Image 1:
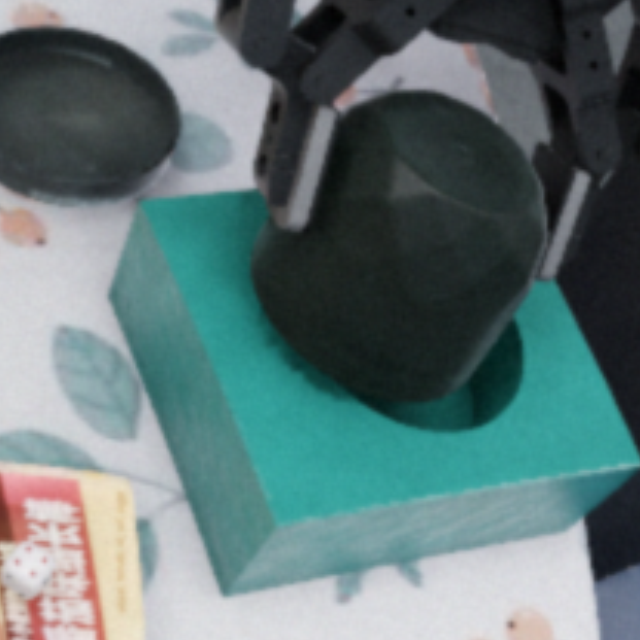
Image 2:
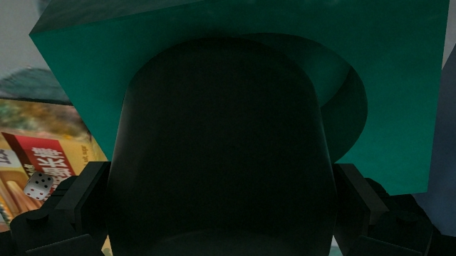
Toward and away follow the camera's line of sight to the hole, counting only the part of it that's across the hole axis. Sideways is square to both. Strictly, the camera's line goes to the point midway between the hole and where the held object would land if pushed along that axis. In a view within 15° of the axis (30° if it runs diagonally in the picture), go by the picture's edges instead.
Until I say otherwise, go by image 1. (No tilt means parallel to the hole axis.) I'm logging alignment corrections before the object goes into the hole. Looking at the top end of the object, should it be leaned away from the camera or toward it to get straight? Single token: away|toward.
toward

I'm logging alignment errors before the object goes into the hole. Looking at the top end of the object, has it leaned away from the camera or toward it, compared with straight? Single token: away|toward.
away

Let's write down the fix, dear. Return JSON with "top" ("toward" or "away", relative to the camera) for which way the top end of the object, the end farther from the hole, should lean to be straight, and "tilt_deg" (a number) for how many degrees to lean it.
{"top": "toward", "tilt_deg": 6}

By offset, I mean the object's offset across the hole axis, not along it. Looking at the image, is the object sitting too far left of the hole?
Yes
